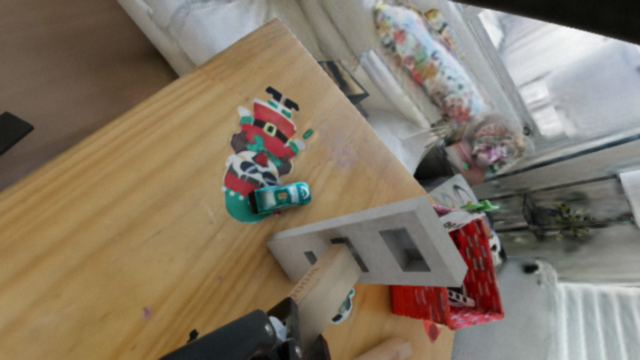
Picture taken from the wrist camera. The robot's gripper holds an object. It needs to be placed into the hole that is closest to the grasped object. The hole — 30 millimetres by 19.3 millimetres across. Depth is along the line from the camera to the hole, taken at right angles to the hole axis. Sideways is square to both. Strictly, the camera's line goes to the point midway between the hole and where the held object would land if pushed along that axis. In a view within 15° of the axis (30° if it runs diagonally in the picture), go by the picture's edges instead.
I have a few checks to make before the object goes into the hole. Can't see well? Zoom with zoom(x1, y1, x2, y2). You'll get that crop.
zoom(270, 220, 400, 350)
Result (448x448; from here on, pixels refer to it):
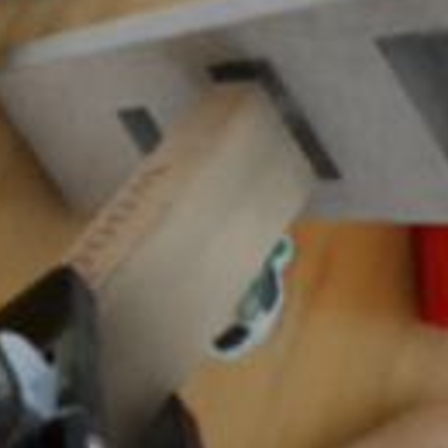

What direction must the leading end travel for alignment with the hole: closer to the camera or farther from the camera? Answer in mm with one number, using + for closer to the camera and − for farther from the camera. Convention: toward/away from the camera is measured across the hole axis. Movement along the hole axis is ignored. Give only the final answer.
0.0

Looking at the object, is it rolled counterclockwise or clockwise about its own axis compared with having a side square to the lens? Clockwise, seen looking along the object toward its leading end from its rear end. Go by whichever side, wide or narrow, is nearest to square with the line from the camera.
Clockwise

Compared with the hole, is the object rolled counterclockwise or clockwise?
Clockwise

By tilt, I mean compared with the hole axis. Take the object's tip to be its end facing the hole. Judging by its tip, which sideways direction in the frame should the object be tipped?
Right

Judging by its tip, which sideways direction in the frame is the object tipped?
Left
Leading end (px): [264, 129]
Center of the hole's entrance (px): [272, 121]
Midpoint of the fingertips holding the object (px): [83, 374]
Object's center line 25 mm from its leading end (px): [196, 221]
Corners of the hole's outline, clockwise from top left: [205, 66], [265, 56], [344, 179], [279, 180]
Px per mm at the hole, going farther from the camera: 2.7
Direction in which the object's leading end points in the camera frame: [0.57, -0.50, 0.65]
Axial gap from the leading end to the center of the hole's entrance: 2.9 mm
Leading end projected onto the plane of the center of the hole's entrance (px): [272, 120]
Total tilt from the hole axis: 3°
